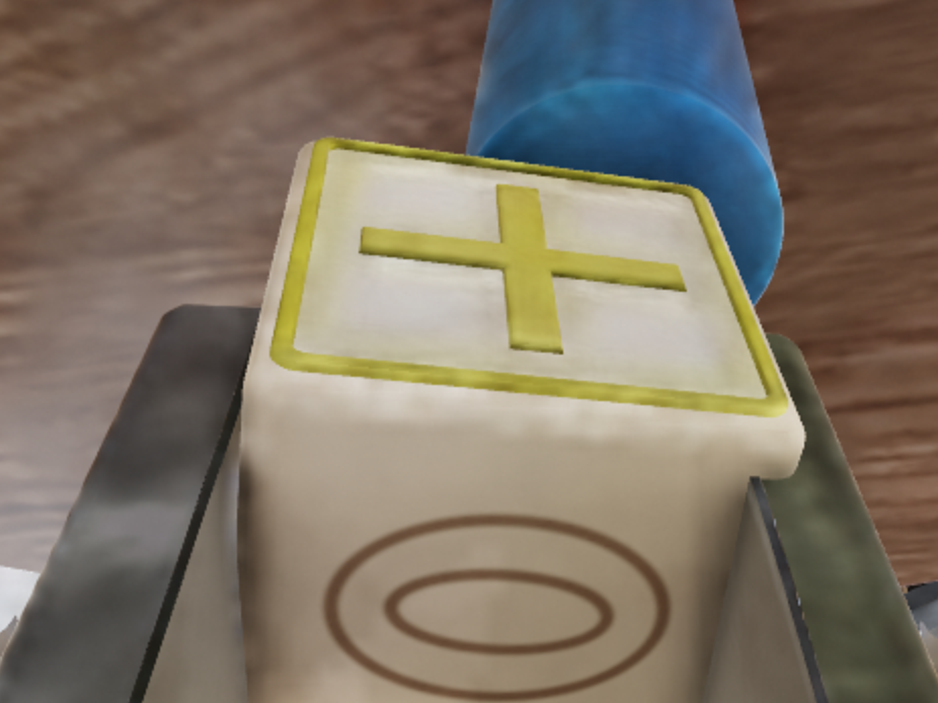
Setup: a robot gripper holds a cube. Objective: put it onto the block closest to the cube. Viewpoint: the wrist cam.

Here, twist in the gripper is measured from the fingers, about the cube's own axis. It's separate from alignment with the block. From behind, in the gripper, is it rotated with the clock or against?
with

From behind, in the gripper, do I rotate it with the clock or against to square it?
against

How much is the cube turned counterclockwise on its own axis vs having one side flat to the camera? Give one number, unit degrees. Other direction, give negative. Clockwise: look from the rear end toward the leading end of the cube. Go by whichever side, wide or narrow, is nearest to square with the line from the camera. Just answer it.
-8

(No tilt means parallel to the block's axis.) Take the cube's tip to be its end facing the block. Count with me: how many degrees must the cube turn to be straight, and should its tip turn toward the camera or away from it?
7 degrees, toward the camera.

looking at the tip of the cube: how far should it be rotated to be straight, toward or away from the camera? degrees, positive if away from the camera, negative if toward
-7°

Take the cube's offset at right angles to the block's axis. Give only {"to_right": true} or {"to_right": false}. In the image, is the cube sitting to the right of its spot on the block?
{"to_right": false}

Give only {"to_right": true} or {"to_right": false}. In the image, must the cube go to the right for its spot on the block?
{"to_right": true}

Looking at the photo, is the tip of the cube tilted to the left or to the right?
To the left.

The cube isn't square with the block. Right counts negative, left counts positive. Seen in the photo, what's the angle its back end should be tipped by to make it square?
4°

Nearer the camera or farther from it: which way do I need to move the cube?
Farther from it.

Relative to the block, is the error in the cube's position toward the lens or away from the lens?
Toward the lens

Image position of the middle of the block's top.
[619, 244]

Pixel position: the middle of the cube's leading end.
[484, 337]

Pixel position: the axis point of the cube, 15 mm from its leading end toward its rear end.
[484, 451]

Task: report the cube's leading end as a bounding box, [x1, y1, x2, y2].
[277, 117, 713, 511]

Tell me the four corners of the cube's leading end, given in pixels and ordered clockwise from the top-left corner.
[301, 117], [713, 183], [628, 511], [277, 476]

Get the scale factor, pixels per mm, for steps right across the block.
11.2

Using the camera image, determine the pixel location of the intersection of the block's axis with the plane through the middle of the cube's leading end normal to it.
[623, 349]

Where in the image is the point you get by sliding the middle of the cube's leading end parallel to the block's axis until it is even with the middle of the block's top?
[496, 232]
